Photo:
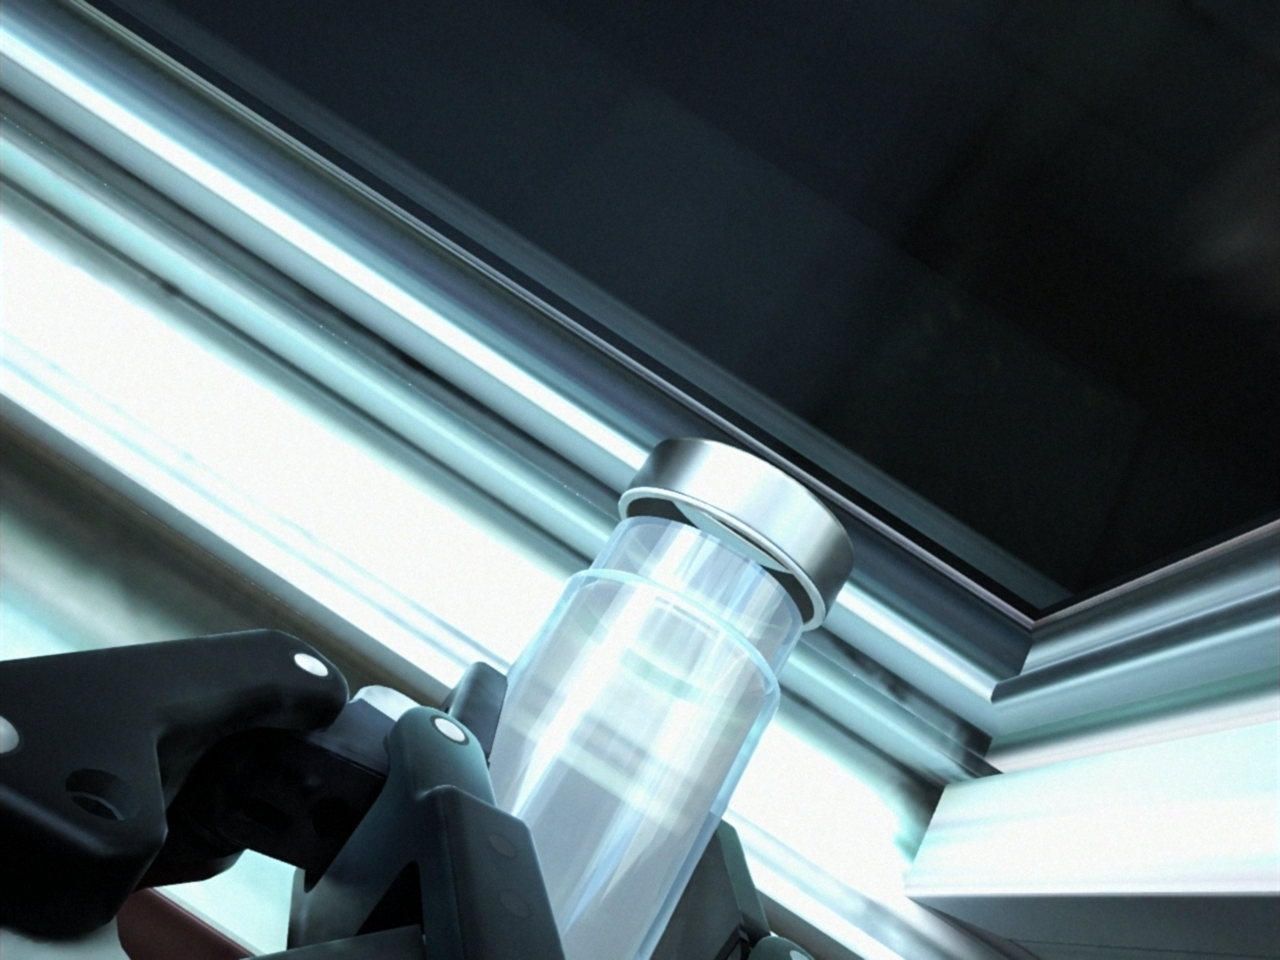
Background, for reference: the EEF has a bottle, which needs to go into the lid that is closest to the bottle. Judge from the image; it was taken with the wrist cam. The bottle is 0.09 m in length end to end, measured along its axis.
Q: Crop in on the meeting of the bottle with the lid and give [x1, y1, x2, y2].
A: [350, 420, 890, 960]
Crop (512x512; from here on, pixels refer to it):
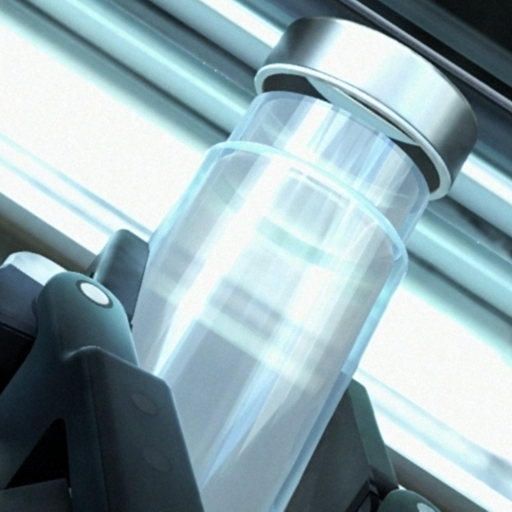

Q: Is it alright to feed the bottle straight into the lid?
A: No. Swing the bottle's back end 5° farther from the camera, pivoting on its leading end. Move the bottle 5.1 mm farther from the camera. Then slide it straight in.

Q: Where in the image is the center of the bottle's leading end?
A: (337, 154)

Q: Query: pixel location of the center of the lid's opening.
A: (348, 136)

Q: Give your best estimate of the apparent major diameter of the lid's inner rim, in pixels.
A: 206

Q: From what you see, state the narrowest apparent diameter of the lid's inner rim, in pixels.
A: 69

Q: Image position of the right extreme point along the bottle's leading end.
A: (425, 206)

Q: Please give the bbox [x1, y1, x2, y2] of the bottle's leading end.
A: [250, 90, 429, 213]

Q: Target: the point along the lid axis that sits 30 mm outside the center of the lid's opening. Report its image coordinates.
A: (270, 265)

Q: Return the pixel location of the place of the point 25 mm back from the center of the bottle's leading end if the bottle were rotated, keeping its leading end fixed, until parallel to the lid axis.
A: (269, 265)

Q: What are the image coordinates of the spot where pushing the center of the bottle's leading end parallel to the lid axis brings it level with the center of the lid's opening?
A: (353, 128)
